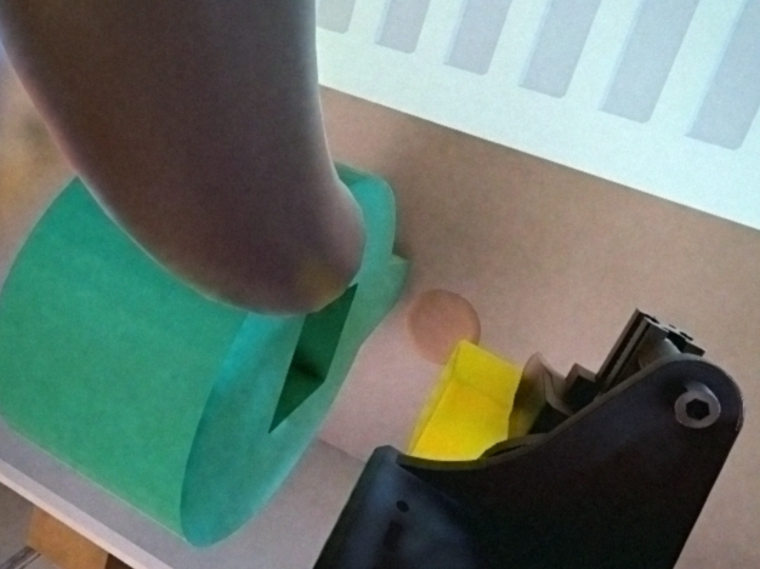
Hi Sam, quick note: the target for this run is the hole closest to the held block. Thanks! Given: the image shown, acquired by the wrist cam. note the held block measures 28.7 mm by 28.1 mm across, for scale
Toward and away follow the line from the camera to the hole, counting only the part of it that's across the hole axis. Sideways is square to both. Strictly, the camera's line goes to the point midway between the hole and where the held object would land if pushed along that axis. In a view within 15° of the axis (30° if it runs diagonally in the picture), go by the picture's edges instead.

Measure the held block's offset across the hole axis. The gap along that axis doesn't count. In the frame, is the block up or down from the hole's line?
It's up from the line in the frame.
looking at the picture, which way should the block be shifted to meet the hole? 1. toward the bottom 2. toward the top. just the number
1
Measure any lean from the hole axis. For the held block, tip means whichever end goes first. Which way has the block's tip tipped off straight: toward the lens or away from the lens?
Toward the lens, by 7°.
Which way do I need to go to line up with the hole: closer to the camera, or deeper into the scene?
Closer to the camera.
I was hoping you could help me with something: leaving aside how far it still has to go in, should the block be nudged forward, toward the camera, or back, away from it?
forward
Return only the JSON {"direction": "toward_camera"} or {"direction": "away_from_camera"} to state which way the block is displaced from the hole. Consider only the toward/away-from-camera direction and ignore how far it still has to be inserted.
{"direction": "away_from_camera"}
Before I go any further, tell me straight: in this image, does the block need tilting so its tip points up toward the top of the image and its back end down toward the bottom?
No
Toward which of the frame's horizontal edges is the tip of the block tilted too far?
Toward the top edge
